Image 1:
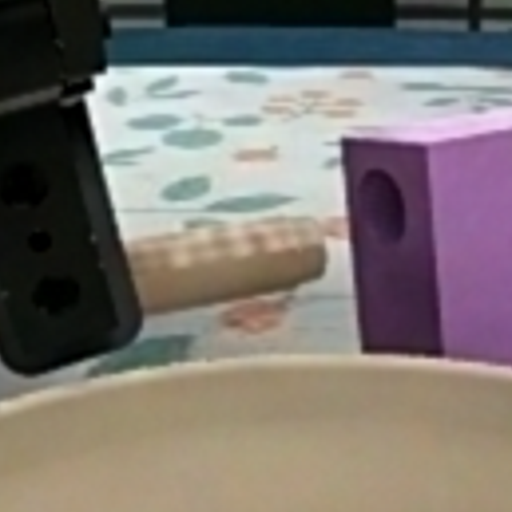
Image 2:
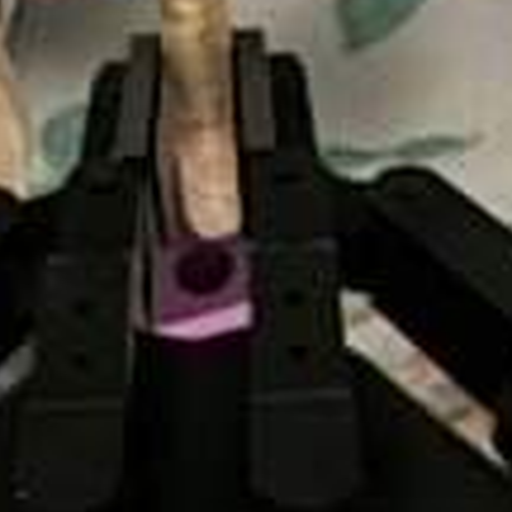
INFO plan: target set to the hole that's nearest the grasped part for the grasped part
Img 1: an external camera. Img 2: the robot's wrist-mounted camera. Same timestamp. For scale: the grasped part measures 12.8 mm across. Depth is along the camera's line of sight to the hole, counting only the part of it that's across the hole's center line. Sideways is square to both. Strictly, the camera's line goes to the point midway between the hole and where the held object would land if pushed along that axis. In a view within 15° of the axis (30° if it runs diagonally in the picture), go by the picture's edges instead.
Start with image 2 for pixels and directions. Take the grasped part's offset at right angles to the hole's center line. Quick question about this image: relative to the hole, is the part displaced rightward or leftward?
It's displaced rightward.
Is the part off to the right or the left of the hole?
It's off to the right.
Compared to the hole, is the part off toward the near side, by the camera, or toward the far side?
Toward the far side, 4.7 mm.
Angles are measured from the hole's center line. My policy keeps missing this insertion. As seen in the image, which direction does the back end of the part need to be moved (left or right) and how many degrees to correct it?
Left, 10 degrees
